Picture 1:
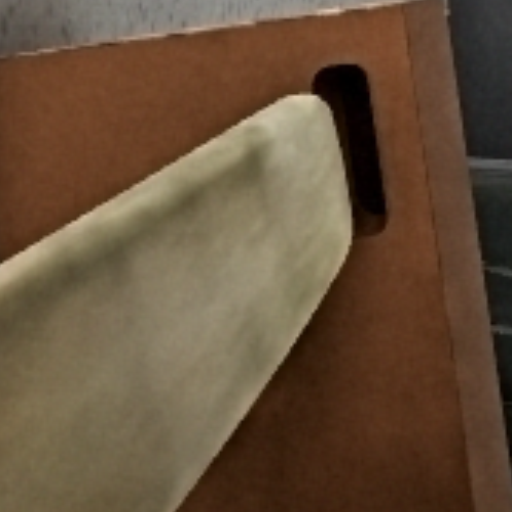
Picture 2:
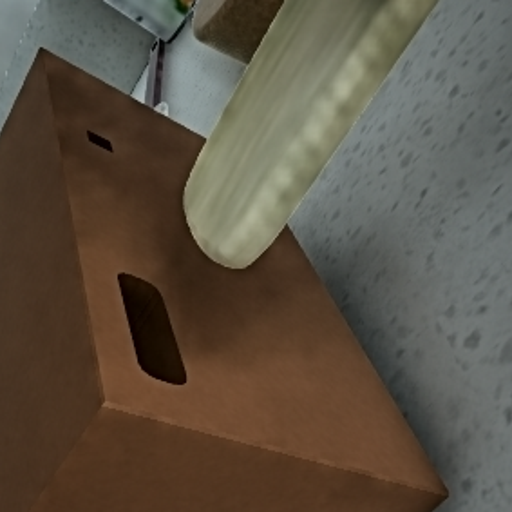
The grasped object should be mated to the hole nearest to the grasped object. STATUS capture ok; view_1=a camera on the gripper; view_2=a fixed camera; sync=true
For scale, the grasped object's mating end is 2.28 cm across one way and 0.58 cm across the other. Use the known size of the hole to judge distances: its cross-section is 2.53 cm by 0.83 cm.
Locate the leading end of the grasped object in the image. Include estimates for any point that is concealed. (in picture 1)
(326, 166)
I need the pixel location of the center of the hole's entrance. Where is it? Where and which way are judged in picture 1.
(349, 151)
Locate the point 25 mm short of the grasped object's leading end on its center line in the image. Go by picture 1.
(275, 215)
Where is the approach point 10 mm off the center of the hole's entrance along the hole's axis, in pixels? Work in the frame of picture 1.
(333, 163)
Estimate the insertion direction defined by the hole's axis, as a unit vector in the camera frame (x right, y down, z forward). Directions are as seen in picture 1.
[0.20, -0.06, 0.98]
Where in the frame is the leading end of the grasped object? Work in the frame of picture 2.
(203, 244)
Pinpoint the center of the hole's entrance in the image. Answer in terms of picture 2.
(150, 325)
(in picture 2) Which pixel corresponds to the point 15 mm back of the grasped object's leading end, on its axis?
(262, 151)
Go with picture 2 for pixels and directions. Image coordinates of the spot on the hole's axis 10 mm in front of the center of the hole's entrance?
(184, 275)
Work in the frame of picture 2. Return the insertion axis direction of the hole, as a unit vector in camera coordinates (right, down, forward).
[-0.55, 0.70, 0.46]
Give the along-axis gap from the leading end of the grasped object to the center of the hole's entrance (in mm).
16.0
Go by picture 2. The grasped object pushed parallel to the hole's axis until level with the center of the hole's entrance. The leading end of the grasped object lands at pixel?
(147, 326)
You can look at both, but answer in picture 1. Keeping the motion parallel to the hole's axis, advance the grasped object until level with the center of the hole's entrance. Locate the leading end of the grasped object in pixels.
(353, 147)
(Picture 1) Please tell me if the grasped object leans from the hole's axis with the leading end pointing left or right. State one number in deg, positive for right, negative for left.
-0.8
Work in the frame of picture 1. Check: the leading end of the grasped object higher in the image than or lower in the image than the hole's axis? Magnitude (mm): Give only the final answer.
0.6 mm higher
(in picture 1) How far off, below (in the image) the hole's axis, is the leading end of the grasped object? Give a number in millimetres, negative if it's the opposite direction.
-0.6
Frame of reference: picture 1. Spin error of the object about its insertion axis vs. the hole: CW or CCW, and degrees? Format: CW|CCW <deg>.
CCW 2.0
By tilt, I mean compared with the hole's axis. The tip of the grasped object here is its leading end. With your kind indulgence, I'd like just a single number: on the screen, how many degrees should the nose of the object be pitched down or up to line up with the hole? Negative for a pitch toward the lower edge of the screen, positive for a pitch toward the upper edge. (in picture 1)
-2.9°
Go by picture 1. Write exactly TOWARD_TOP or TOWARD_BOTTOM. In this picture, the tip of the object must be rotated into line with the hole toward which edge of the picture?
TOWARD_BOTTOM
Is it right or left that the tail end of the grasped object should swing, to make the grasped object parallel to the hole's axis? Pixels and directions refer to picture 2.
Right
